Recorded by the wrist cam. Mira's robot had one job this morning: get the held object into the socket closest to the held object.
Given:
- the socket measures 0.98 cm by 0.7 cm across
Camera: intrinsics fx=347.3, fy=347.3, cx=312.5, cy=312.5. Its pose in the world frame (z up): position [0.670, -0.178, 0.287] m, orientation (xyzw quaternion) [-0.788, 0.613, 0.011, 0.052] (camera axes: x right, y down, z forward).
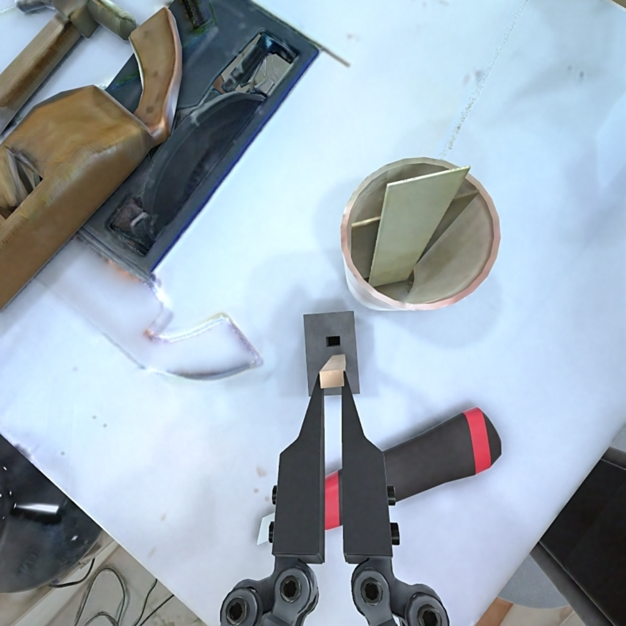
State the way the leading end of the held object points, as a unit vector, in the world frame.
[0.01, -0.02, -1.00]

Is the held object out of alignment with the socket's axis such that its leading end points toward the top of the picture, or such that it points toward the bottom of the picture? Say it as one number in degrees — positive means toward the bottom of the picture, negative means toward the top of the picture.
0

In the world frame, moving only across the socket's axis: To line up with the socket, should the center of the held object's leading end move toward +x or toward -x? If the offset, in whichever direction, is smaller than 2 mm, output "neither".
+x

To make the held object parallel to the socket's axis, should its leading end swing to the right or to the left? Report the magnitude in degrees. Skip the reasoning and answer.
1° left

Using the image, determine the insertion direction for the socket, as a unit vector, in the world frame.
[0.00, 0.00, -1.00]

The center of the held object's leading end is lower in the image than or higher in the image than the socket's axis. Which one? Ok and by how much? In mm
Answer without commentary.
11.9 mm lower

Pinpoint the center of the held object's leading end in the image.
[339, 359]

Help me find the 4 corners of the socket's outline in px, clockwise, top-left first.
[325, 336], [339, 335], [340, 346], [326, 346]

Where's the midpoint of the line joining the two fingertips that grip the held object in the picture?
[332, 371]

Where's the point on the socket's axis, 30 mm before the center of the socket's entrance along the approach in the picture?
[331, 342]

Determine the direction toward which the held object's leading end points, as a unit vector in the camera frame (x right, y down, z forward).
[0.10, 0.07, 0.99]

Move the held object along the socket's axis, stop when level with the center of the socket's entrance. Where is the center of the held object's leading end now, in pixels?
[339, 358]

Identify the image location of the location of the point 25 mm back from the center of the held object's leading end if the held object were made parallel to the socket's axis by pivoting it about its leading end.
[338, 361]
